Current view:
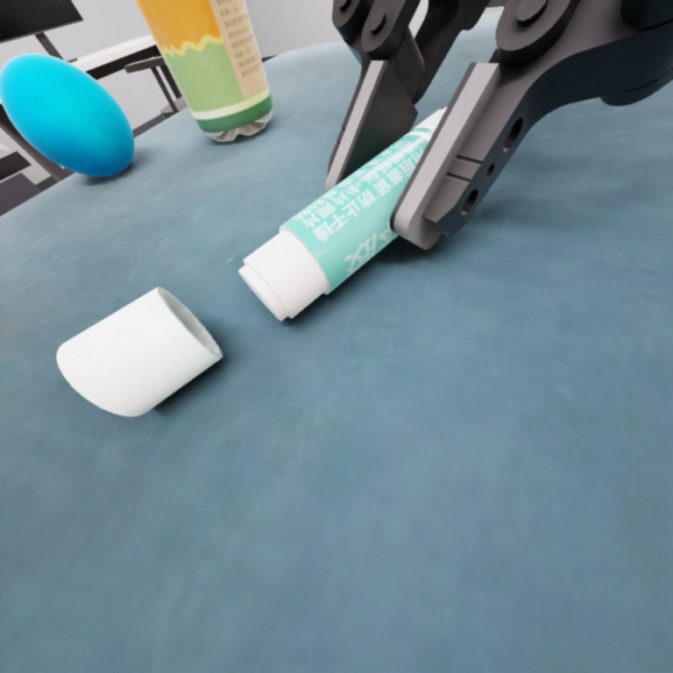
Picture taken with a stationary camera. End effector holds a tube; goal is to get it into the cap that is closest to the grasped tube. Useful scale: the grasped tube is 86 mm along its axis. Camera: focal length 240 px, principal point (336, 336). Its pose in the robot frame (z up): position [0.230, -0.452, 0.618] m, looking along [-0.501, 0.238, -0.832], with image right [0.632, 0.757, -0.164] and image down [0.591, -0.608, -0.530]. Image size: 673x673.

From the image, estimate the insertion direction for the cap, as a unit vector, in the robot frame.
[0.00, -1.00, 0.00]
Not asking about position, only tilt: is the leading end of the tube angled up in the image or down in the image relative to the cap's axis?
down
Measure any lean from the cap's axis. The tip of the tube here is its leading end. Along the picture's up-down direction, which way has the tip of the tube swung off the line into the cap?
Downward
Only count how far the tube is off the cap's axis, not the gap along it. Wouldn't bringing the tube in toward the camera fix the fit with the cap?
No
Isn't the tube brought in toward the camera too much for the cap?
Yes
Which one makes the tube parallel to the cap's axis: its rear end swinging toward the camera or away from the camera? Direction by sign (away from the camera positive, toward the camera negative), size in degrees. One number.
2
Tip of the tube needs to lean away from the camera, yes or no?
No
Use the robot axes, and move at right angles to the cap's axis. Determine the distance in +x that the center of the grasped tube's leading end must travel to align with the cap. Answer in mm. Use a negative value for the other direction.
-6.2
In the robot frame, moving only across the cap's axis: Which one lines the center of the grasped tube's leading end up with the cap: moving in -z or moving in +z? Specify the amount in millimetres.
0.3 mm +z
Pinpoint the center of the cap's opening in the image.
(193, 323)
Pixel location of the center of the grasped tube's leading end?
(260, 297)
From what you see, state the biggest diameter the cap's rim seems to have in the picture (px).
83
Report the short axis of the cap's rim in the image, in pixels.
13
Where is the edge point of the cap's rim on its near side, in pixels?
(186, 326)
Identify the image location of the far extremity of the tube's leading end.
(258, 297)
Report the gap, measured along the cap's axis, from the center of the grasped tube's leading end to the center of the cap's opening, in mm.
19.4
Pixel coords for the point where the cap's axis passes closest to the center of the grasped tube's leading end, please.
(250, 286)
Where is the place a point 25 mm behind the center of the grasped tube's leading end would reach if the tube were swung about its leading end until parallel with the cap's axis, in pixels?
(325, 252)
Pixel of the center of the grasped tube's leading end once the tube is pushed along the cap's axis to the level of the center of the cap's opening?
(201, 337)
